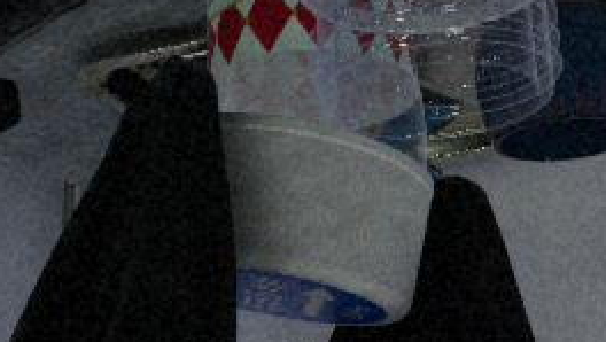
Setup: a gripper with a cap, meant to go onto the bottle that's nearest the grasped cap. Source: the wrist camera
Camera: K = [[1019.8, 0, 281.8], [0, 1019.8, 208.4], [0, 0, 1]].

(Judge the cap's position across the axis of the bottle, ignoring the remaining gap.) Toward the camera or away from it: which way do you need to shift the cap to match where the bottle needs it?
Toward
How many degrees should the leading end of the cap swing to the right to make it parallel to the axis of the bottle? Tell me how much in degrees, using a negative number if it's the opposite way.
-12
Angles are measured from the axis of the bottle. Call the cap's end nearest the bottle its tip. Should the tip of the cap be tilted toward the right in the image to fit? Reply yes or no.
no
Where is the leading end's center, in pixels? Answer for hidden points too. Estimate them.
(296, 166)
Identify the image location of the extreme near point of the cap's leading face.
(285, 115)
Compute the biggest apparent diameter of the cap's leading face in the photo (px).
277
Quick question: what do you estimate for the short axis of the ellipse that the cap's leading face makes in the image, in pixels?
85
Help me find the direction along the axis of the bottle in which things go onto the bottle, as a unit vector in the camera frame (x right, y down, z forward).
[-0.03, -0.97, 0.25]
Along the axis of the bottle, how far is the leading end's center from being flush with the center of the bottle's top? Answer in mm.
5.4 mm
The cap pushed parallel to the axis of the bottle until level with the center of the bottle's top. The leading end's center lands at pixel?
(295, 120)
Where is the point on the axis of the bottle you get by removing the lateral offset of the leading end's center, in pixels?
(435, 152)
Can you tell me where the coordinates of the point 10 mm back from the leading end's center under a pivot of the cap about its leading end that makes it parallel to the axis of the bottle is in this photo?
(299, 255)
